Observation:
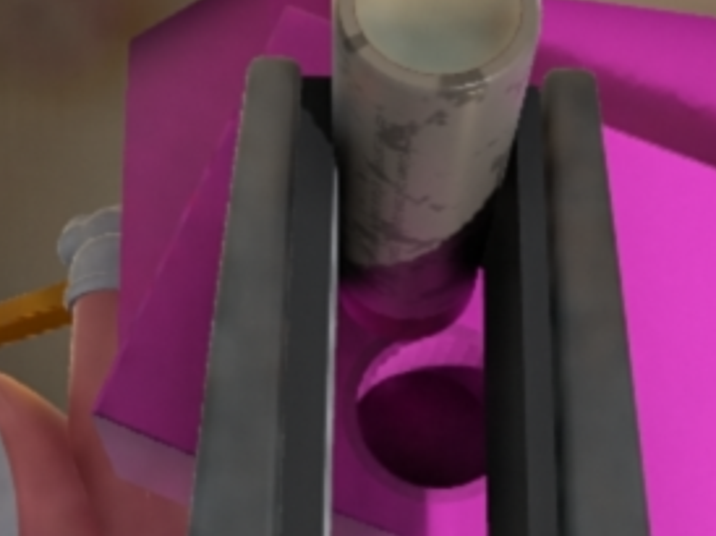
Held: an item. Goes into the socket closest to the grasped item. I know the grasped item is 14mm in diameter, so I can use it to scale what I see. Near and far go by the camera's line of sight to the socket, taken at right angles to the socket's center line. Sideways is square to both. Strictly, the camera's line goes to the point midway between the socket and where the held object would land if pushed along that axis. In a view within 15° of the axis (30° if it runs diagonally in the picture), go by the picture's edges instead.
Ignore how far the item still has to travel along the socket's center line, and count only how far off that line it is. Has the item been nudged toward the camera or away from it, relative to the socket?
Away from it
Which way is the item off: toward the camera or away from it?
Away from the camera, 8 mm.
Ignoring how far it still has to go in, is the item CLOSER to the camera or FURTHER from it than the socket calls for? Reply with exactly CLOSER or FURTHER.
FURTHER
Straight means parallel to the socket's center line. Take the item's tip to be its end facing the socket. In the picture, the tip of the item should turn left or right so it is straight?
left
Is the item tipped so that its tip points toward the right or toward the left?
Its tip points toward the right.
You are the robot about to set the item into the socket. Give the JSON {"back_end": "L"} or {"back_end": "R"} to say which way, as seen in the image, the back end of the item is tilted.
{"back_end": "L"}
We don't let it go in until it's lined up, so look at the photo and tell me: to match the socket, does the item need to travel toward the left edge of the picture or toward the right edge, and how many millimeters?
Toward the right edge, 8 mm
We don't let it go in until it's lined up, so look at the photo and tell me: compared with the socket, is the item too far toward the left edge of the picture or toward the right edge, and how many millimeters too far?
Toward the left edge, 8 mm
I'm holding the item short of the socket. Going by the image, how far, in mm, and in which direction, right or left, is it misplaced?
8 mm, left
